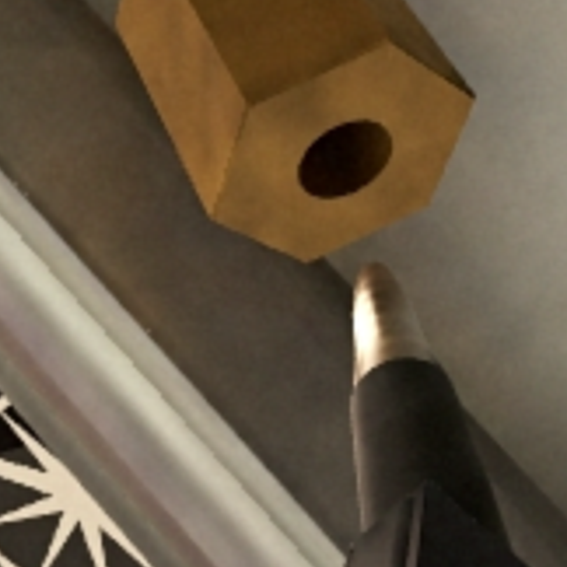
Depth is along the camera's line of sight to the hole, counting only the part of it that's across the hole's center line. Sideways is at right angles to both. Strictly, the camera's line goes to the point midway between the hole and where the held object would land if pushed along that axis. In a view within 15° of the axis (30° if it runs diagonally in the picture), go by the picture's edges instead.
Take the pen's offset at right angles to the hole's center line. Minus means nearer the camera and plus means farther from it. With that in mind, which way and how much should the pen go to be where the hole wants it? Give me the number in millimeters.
+1.8 mm

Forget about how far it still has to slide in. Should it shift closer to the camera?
No

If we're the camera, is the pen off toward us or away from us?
toward us

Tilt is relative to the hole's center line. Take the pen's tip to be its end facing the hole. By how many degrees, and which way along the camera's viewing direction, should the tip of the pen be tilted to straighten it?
24° toward the camera

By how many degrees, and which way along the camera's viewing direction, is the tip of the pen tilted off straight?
24° away from the camera

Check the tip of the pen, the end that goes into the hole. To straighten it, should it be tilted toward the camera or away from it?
Toward the camera

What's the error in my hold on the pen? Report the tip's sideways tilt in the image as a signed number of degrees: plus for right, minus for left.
9°

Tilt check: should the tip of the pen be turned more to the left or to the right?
left

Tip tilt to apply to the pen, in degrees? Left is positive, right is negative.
+9°

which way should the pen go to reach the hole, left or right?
right

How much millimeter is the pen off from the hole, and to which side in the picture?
3.9 mm to the left

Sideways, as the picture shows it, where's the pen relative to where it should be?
Too far left
